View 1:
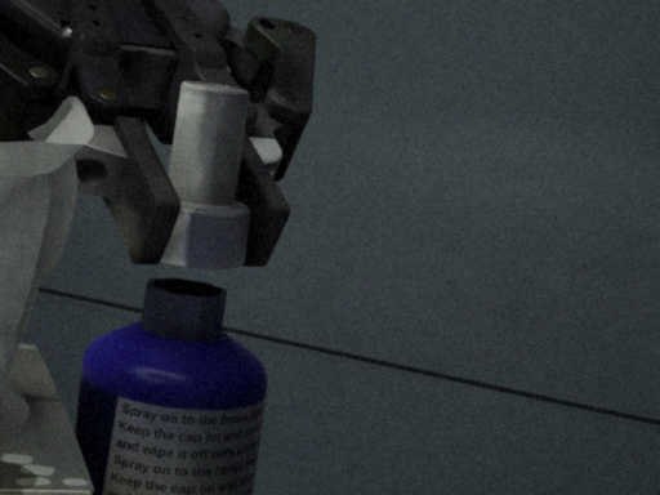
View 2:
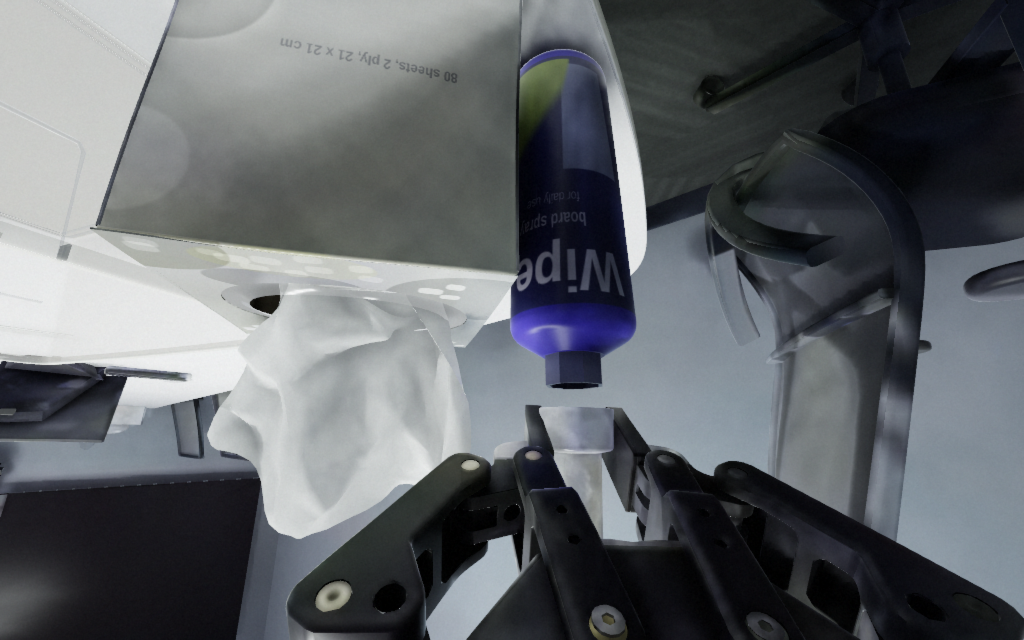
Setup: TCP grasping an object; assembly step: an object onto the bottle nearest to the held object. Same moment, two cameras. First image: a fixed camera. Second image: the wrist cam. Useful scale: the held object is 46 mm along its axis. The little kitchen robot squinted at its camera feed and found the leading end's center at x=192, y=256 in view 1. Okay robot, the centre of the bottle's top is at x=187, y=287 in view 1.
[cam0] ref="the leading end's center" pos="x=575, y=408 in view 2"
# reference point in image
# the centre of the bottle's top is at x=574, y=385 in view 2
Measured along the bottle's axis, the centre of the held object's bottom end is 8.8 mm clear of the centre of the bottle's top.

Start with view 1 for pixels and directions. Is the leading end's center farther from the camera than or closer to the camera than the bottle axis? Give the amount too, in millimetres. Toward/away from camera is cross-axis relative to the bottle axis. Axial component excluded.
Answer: 0.3 mm farther
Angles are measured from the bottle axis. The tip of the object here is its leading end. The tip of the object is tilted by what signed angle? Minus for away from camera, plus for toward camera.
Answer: -2°
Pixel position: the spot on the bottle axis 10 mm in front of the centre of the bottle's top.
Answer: x=192, y=251
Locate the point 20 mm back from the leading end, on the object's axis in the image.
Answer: x=202, y=183
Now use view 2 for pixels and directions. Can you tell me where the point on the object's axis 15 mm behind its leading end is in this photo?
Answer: x=576, y=448
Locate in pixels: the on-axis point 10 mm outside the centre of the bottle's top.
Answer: x=575, y=411
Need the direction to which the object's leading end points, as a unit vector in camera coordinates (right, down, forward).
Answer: [0.02, -0.97, 0.24]
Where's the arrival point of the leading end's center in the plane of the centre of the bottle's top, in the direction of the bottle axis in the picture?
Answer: x=575, y=385
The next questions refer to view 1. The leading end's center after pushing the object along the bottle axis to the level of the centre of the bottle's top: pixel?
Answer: x=187, y=287
